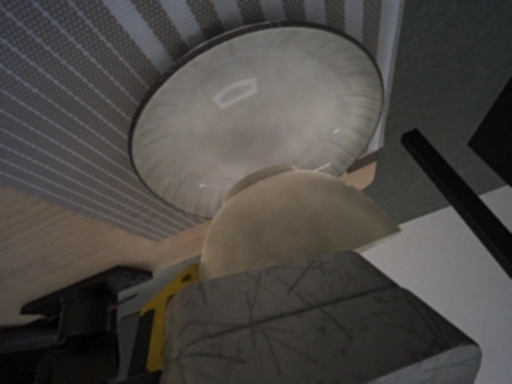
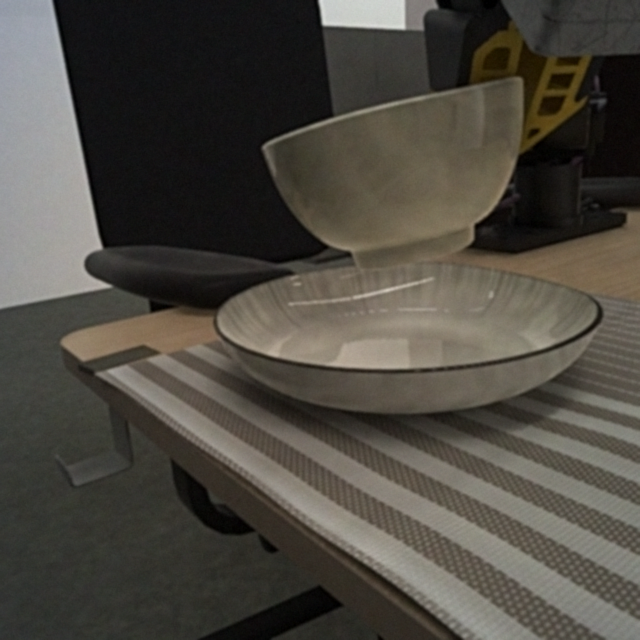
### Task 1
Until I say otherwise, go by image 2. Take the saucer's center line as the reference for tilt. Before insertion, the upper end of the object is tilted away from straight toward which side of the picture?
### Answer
Left
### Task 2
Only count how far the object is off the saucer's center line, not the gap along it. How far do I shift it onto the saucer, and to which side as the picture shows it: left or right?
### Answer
6.9 mm to the left
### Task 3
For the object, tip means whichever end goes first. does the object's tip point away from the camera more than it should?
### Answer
no
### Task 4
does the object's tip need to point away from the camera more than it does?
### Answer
yes
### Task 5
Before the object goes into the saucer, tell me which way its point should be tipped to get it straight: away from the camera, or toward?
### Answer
Away
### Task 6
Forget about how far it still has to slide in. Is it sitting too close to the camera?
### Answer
No
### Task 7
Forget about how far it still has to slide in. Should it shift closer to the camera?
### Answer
Yes
